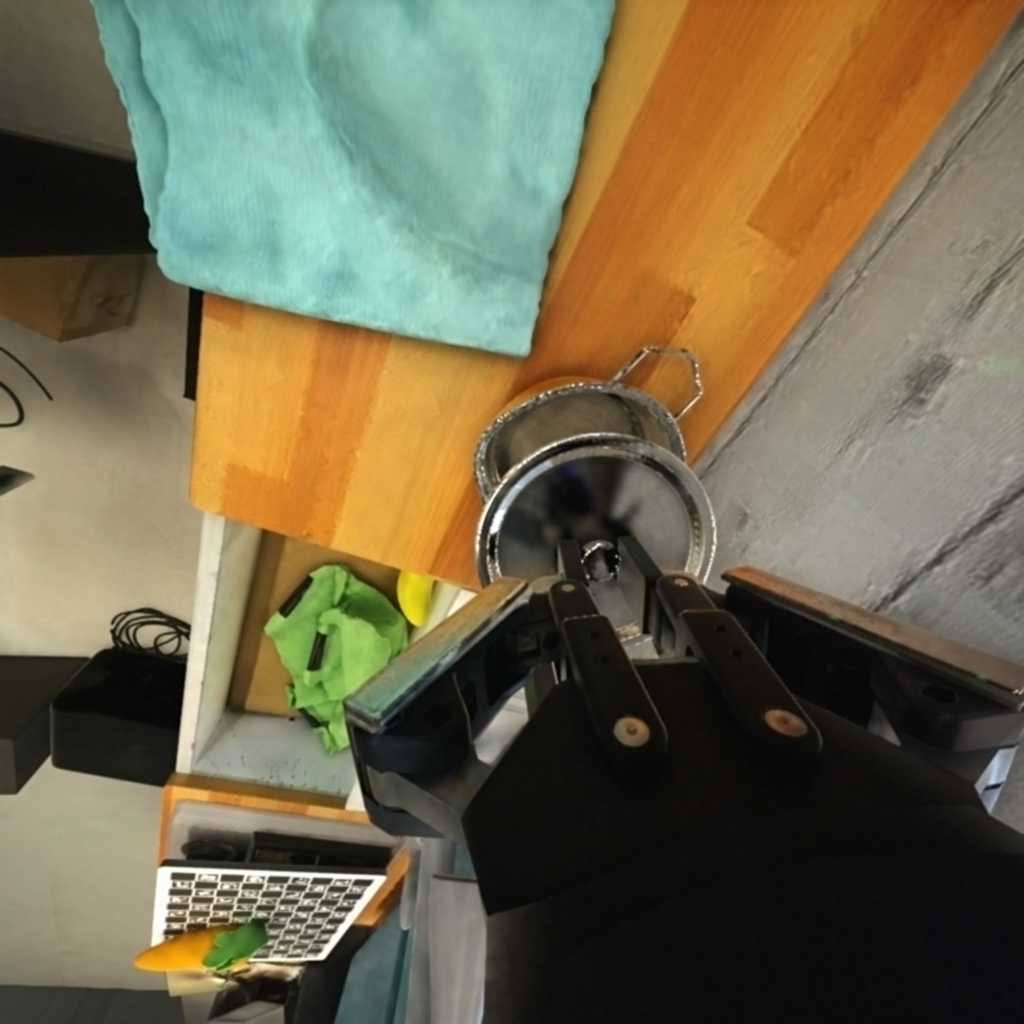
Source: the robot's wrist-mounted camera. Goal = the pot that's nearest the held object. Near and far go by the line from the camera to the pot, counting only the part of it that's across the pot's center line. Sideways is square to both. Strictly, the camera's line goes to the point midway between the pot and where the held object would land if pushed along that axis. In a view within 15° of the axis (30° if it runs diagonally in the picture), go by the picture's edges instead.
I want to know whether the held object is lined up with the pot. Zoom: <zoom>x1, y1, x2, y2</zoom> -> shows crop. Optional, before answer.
<zoom>410, 280, 800, 670</zoom>
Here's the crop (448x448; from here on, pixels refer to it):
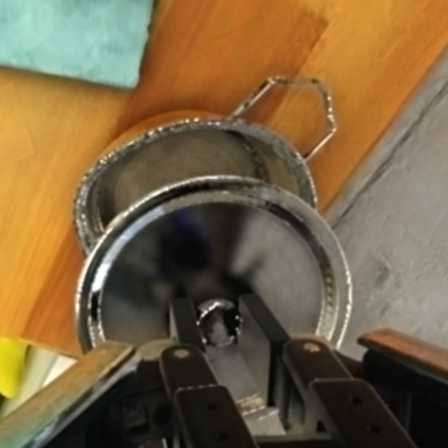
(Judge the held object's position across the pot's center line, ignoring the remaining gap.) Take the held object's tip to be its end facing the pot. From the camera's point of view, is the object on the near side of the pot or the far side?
The far side.
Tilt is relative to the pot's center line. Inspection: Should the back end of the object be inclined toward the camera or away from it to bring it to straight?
The back end should be inclined 13.4° away from the camera.
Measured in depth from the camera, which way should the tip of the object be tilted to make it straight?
Toward the camera
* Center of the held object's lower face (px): [210, 310]
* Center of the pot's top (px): [194, 234]
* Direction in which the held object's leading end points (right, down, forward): [-0.01, -0.32, 0.95]
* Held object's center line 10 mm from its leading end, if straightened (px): [216, 328]
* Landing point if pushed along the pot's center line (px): [192, 258]
